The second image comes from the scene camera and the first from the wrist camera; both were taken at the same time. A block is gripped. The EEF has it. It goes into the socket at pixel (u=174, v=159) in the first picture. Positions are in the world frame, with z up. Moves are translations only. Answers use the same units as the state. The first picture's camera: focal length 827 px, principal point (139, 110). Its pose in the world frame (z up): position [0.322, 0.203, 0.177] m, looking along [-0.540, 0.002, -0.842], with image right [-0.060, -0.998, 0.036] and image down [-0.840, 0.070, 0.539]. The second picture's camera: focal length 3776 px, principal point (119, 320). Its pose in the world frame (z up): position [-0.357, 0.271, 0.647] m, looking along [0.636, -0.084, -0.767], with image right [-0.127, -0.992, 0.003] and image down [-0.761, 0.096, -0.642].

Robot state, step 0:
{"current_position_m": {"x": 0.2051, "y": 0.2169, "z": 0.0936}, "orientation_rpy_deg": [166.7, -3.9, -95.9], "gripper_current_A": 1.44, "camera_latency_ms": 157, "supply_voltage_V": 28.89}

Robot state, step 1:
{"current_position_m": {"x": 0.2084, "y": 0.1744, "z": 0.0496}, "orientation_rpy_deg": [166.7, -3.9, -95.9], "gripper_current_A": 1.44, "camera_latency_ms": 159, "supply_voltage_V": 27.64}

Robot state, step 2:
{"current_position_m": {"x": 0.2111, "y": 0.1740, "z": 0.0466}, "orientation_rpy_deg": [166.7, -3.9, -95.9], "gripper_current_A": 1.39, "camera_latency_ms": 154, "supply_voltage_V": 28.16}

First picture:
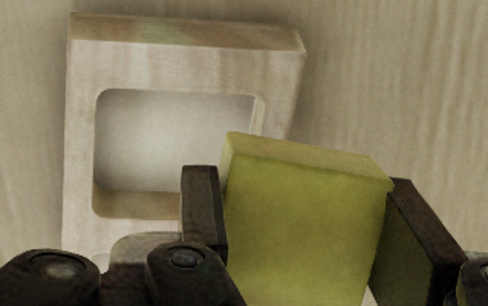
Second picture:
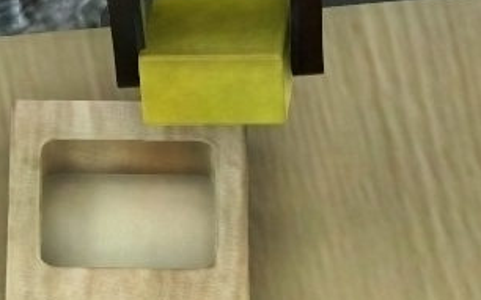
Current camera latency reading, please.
154 ms
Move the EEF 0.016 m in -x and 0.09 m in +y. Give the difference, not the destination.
{"x": -0.0160, "y": 0.0900, "z": 0.0000}
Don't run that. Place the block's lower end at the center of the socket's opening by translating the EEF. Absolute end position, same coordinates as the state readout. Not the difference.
{"x": 0.2060, "y": 0.1954, "z": 0.0190}
